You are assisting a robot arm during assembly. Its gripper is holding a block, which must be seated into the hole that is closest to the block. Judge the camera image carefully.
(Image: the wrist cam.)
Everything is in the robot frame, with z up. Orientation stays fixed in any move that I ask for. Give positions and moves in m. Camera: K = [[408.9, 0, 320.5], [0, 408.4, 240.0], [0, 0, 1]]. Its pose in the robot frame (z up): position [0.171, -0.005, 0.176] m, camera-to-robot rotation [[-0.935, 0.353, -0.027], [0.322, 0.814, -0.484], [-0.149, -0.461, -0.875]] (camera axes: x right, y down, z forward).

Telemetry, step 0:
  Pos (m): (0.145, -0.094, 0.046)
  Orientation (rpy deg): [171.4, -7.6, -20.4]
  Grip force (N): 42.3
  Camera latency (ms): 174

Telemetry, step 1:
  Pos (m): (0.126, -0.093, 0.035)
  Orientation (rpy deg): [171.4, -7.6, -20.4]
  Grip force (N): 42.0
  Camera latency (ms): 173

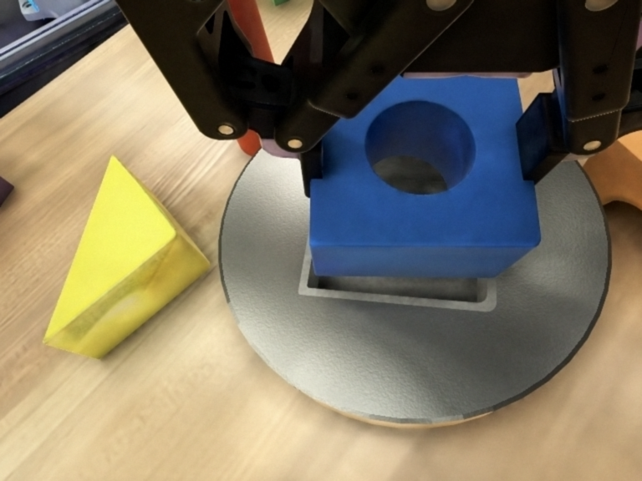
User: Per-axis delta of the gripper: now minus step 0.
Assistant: (-0.019, 0.001, -0.011)
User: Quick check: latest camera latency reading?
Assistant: 173 ms
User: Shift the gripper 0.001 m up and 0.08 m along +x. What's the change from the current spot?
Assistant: (0.080, 0.000, 0.001)
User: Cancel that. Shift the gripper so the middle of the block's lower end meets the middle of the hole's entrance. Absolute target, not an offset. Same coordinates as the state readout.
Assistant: (0.129, -0.090, 0.020)
